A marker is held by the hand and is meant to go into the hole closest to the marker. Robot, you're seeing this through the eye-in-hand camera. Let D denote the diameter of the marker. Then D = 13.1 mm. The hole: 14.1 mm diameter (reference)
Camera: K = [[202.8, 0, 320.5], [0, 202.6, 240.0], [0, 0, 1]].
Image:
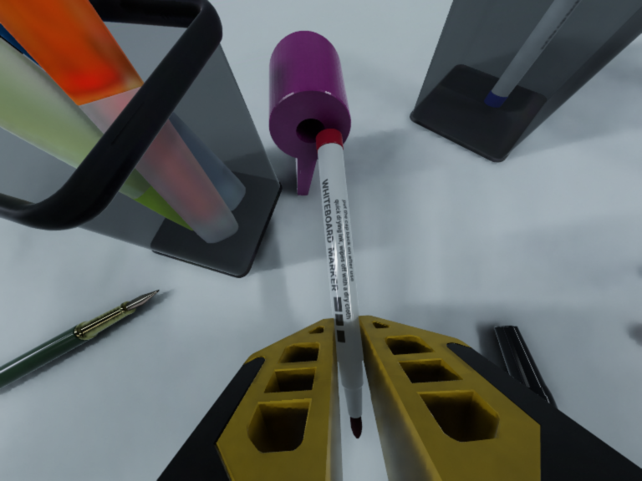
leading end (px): (328, 137)
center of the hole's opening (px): (310, 131)
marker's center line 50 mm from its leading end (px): (338, 236)
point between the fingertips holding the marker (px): (346, 327)
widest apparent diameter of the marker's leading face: 27 px
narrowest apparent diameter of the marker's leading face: 17 px
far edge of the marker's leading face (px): (329, 145)
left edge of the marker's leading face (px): (315, 138)
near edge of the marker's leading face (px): (328, 128)
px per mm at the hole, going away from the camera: 1.7
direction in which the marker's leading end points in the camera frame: [-0.08, -0.98, 0.15]
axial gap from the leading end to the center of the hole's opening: 2 mm
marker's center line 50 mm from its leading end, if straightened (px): (340, 230)
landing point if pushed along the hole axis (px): (328, 134)

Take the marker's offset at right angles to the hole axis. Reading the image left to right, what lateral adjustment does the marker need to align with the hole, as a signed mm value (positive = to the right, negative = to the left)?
-8 mm

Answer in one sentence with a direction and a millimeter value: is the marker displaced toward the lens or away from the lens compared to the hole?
It is displaced 3 mm away from the lens.

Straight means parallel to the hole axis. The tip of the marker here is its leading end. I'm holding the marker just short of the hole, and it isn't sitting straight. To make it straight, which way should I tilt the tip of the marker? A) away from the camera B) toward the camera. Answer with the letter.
A

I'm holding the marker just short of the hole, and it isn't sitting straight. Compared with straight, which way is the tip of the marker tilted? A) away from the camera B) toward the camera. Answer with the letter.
B
